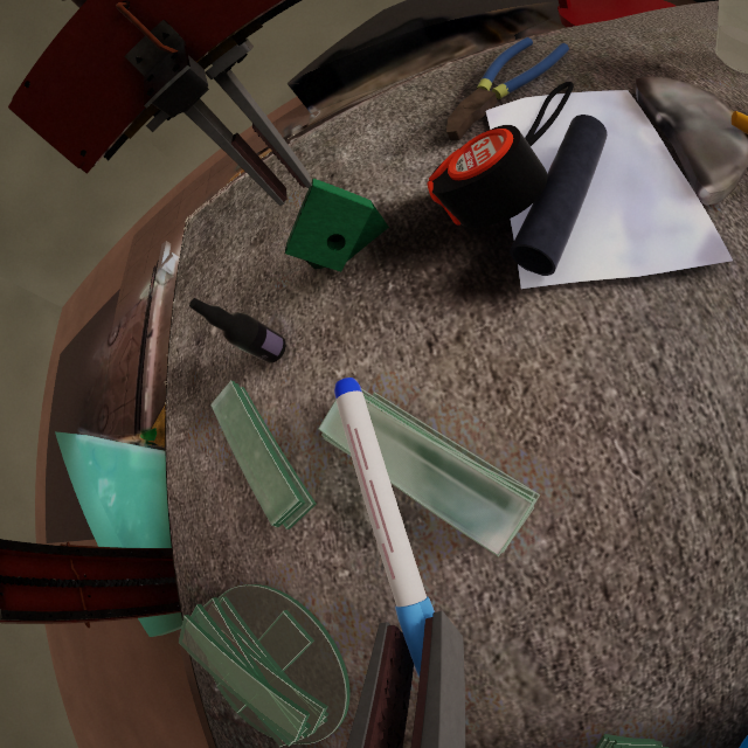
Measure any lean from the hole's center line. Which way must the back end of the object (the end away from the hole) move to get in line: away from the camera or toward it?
Toward it

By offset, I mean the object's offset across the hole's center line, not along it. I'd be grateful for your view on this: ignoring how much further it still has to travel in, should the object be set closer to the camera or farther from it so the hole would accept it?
farther

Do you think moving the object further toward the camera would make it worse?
Yes

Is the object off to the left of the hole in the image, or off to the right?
It's off to the left.

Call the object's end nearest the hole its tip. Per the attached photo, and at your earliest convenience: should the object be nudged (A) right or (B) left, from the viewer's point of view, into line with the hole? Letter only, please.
A

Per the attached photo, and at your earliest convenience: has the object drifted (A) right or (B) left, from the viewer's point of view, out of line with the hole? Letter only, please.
B

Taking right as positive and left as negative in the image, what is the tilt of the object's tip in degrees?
-9.1°

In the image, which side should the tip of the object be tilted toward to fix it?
Right

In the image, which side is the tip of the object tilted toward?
Left
